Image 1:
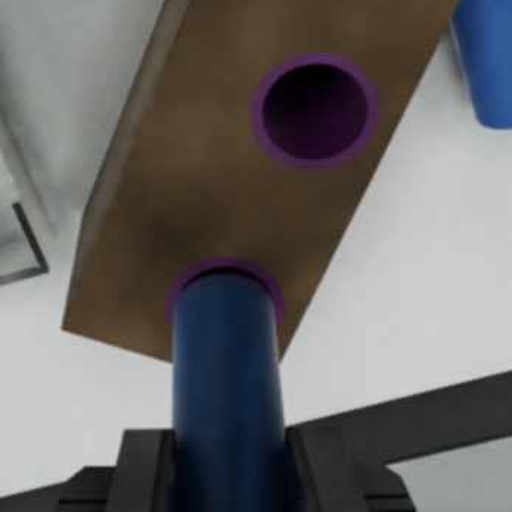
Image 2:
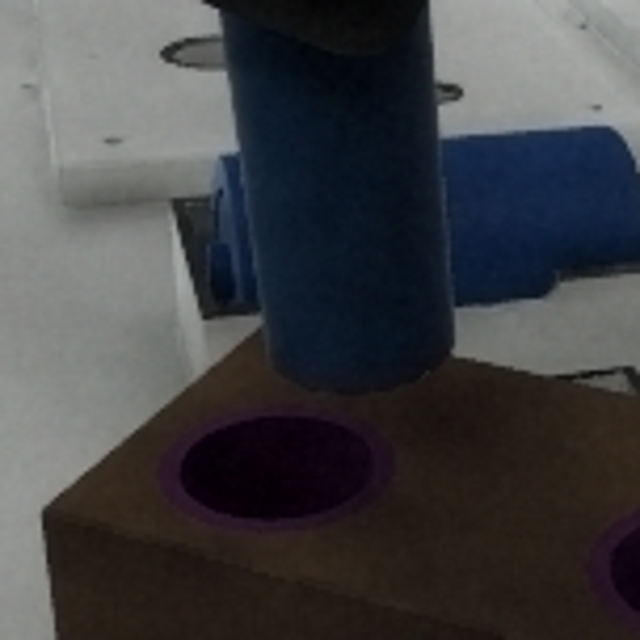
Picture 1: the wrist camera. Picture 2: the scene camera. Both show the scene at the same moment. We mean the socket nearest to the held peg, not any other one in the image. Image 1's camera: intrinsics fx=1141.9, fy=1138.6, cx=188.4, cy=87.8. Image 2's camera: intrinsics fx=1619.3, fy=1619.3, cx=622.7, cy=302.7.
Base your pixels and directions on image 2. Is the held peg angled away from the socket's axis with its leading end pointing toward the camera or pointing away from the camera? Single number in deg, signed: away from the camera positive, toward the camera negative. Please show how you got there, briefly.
If it were straight, the held peg would be seen about 61° from end-on
It's seen about 61° from end-on
Its back end leans 61 - 61 = 0°
=> 0
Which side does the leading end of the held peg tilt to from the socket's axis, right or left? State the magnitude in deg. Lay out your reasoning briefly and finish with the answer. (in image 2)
Leading end at [362, 349]
20 mm back along its center line: [340, 130]
If it were straight, that would be at [358, 129]
The difference has a component of 18.3 px left
At about 12.71 px/mm, that's 18.3 / 12.71 = 1.4 mm
Its back end leans asin(1.4 / 20) = 4° that way, so its leading end points right
=> 4 degrees right
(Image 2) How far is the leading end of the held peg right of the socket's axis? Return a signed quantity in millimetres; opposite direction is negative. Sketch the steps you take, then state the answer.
Leading end at [362, 349], socket at [278, 465]
Gap along the axis ≈ 11.7 mm
Pushed straight in, it lands at [364, 464]
Its miss has a component of 86.2 px right
Scale that way ≈ 11.51 px/mm
Offset = 86.2 / 11.51 = 7.5 mm
=> 7.5
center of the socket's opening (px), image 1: [225, 307]
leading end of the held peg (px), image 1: [223, 311]
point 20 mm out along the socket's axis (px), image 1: [227, 382]
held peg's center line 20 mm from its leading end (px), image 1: [227, 400]
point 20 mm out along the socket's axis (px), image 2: [269, 260]
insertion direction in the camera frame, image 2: [-0.06, 0.89, 0.45]
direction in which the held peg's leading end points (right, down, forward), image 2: [0.01, 0.88, 0.47]
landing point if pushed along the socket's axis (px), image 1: [222, 271]
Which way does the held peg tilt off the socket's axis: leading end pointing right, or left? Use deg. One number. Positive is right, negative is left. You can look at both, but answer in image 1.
-1
